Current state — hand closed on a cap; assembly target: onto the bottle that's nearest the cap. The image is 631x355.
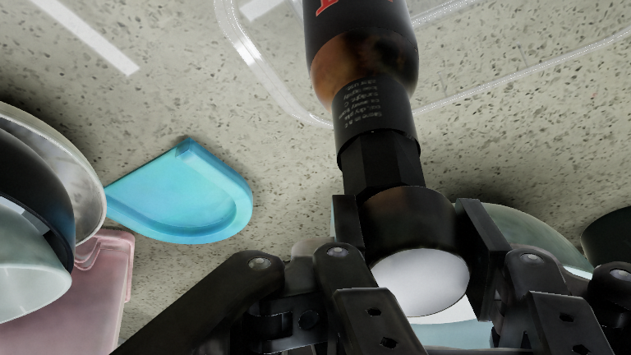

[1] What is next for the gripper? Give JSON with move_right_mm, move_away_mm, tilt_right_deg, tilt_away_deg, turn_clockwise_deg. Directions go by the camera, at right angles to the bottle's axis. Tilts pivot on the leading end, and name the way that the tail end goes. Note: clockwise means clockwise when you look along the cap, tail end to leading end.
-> {"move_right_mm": -4.5, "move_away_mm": -2.3, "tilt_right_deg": 0, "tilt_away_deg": 13, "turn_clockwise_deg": 0}
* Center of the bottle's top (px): (387, 208)
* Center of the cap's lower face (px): (404, 224)
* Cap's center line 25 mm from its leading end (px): (415, 285)
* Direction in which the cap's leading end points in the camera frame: [0.00, -0.64, 0.77]
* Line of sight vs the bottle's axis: 56.3°
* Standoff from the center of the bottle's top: 5.8 mm
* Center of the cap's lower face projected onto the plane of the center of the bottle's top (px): (401, 209)
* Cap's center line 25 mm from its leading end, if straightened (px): (417, 295)
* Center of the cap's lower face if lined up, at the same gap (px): (389, 222)
